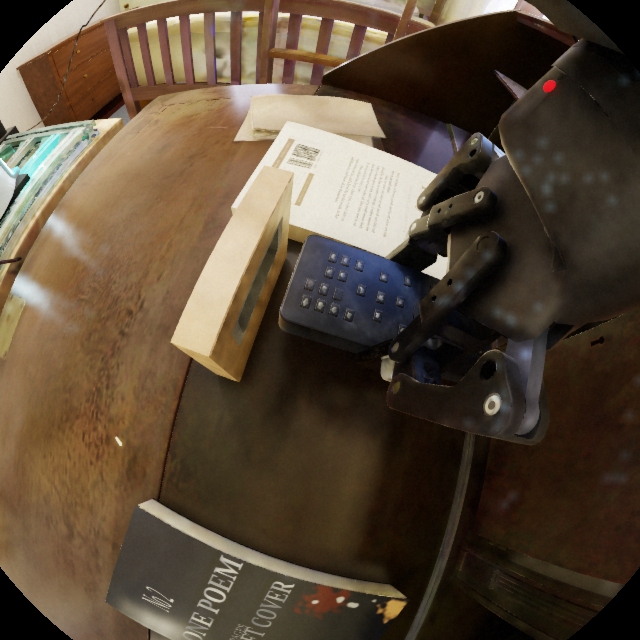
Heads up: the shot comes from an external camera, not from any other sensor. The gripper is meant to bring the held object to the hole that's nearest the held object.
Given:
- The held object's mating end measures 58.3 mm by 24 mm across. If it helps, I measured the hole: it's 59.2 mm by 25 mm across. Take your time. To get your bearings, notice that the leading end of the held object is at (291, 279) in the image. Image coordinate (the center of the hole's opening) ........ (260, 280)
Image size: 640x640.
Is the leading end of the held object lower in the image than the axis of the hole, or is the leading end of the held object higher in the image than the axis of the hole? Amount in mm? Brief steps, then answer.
Leading end at (291, 279), hole at (260, 280)
Gap along the axis ≈ 15.8 mm
Pushed straight in, it lands at (266, 271)
Its miss has a component of 9.5 px up in the image
Scale that way ≈ 1.75 px/mm
Offset = 9.5 / 1.75 = 5.4 mm
Answer: 5.4 mm higher
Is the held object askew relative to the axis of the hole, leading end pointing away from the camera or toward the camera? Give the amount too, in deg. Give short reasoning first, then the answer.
If it were straight, the held object would be seen about 85° from end-on
It's seen about 86° from end-on
Its rear end leans 86 - 85 = 1° away from the camera, so its leading end points toward the camera
Answer: 1° toward
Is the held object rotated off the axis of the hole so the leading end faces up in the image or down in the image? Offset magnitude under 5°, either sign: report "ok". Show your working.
Leading end at (291, 279)
50 mm back along its center line: (372, 305)
If it were straight, that would be at (372, 305)
The difference has a component of 0.1 px up in the image
At about 1.68 px/mm, that's 0.1 / 1.68 = 0.1 mm
Its rear end leans asin(0.1 / 50) = 0° that way
Answer: ok
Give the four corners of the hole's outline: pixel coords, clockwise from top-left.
(278, 226), (277, 250), (243, 335), (237, 320)
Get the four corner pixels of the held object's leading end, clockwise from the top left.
(306, 233), (302, 253), (276, 327), (277, 314)
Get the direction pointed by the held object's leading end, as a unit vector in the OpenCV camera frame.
[-0.95, -0.30, -0.07]
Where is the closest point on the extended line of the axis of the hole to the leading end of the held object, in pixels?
(287, 288)
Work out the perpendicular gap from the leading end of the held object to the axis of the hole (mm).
11.2
